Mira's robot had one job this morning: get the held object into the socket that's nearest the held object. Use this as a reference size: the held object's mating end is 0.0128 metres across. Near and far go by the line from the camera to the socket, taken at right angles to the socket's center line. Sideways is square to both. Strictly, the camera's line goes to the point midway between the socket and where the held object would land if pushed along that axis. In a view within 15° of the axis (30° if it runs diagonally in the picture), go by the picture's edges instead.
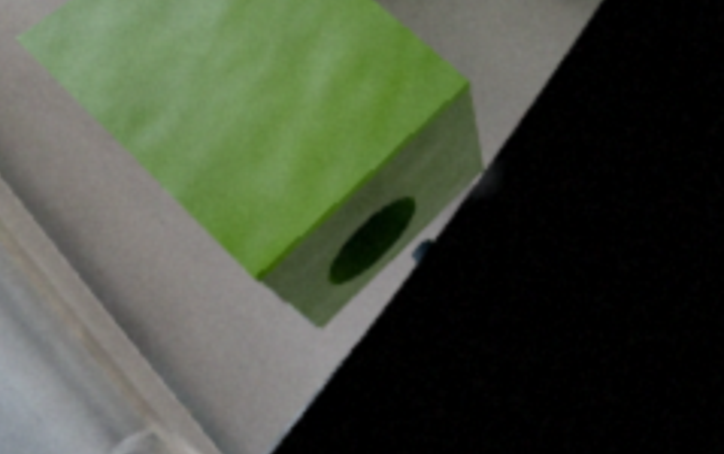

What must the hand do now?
Move the held object 3.5 mm down in the image and 7.5 mm closer to the camera. Then push it straight in.
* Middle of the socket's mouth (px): [373, 240]
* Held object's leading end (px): [420, 247]
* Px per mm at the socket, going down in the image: 8.0

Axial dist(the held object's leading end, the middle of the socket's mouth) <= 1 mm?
No
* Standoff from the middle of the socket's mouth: 3.0 mm
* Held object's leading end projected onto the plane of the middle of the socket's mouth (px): [405, 233]
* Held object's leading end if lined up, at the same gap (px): [389, 255]
